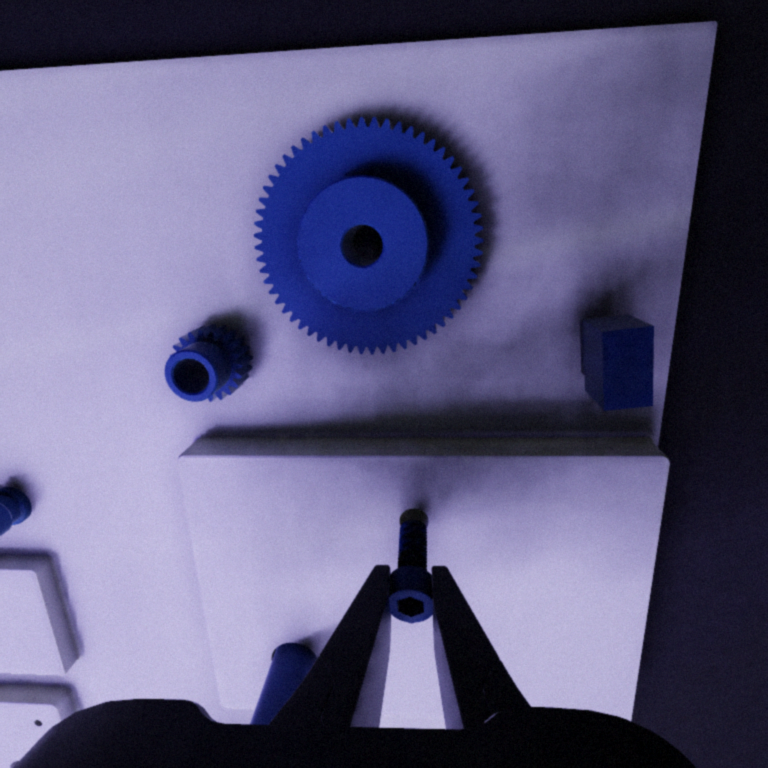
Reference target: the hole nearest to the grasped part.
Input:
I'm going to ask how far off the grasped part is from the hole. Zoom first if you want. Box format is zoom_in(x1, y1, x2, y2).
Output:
zoom_in(340, 470, 480, 610)
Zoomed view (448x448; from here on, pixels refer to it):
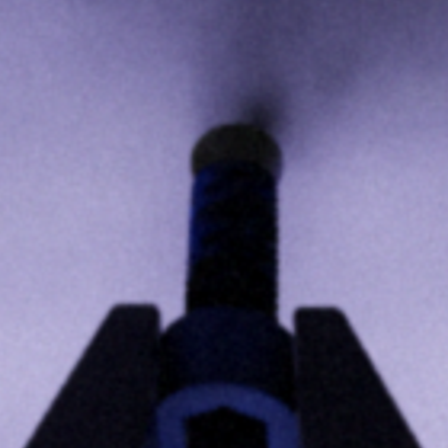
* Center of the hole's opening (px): (237, 164)
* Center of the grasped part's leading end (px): (234, 187)
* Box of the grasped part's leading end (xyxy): [190, 153, 277, 219]
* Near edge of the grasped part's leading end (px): (235, 153)
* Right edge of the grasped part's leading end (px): (277, 189)
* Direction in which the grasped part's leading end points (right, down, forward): [0.08, -0.46, 0.89]
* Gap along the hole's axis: 4 mm
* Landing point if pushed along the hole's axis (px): (235, 164)
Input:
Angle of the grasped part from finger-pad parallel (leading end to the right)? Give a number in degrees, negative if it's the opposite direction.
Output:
+1
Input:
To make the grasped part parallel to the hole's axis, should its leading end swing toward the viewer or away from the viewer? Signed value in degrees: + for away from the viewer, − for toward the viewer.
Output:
+9
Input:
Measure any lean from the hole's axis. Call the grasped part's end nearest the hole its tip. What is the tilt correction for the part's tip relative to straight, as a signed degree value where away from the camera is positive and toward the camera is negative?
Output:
+9°
